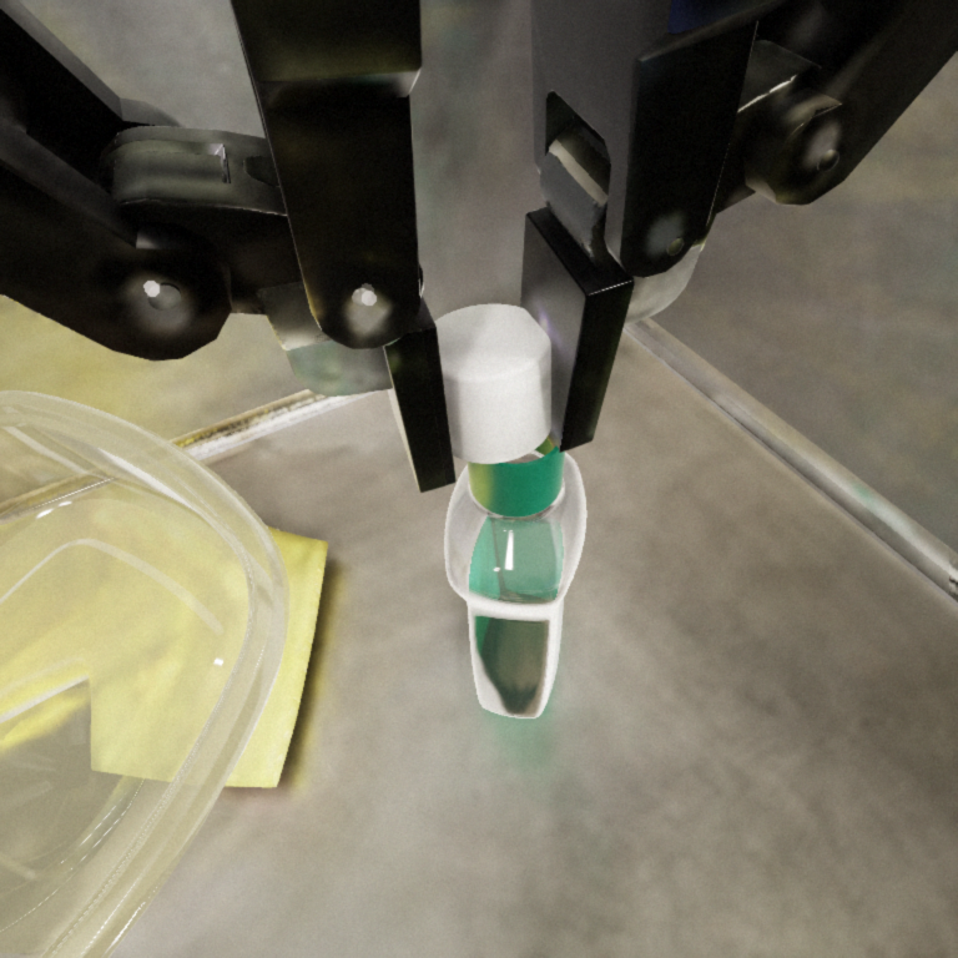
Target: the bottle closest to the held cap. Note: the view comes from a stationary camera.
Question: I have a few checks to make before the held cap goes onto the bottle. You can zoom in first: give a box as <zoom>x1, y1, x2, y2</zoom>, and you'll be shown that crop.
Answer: <zoom>410, 310, 650, 550</zoom>
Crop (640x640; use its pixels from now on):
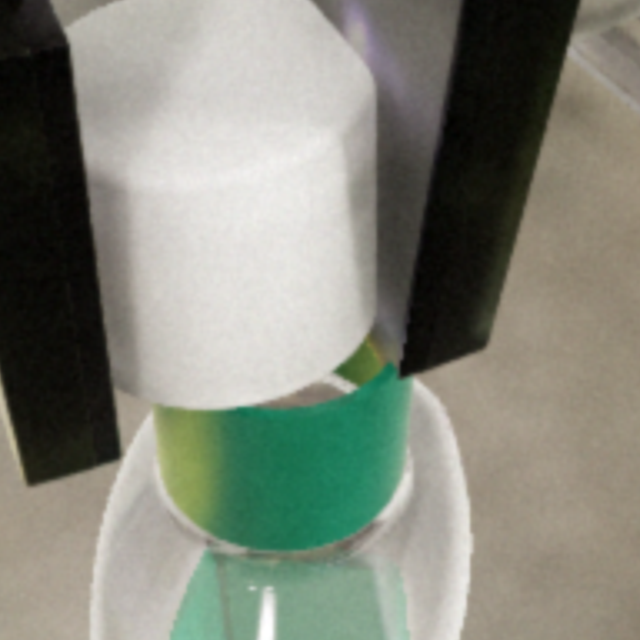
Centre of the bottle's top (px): (278, 310)
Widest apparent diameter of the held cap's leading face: 317 px
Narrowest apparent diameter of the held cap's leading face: 209 px
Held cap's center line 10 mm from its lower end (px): (207, 184)
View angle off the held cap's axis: 48.9 degrees
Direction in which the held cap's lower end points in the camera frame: [0.11, 0.67, 0.73]
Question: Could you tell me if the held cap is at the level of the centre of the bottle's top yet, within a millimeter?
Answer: Yes
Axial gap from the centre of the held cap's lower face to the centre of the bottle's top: 1.0 mm
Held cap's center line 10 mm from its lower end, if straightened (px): (213, 190)
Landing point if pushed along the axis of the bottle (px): (220, 306)
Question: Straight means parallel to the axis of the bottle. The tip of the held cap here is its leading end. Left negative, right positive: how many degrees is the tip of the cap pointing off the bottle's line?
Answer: 2.5°
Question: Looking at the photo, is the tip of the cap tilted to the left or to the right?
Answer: To the right.
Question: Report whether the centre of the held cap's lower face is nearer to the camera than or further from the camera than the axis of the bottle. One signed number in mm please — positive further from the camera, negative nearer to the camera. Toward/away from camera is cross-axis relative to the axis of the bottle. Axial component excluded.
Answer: 0.7
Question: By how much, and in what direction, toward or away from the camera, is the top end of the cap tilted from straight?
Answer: 4.2° away from the camera
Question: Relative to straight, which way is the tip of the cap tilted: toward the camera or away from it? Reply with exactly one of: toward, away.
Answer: toward
